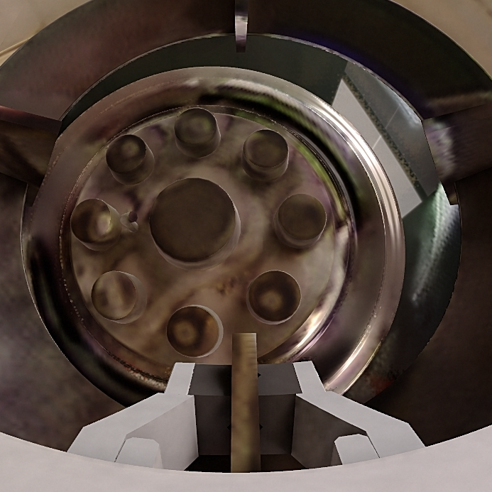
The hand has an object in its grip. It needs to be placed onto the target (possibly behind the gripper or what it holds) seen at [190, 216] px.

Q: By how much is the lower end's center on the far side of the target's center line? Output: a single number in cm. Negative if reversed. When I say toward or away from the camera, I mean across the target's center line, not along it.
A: -0.59
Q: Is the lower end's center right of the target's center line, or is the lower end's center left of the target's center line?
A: Right
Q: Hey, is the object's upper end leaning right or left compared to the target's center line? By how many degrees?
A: 2° right
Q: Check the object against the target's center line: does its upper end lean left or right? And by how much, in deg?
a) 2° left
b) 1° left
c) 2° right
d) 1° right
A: c
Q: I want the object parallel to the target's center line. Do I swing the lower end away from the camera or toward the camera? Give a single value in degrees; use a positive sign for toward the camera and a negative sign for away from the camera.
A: -6
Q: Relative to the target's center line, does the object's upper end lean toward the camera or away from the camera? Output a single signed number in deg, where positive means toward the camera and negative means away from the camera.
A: -6
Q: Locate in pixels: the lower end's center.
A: x=241, y=206
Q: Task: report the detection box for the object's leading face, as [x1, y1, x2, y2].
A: [9, 37, 472, 489]
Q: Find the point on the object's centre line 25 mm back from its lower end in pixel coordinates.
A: x=241, y=175
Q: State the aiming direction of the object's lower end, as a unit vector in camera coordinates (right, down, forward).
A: [0.00, 0.54, 0.84]
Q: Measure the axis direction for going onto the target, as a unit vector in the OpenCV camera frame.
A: [0.00, 0.44, 0.90]
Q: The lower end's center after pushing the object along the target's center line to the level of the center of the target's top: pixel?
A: x=241, y=217
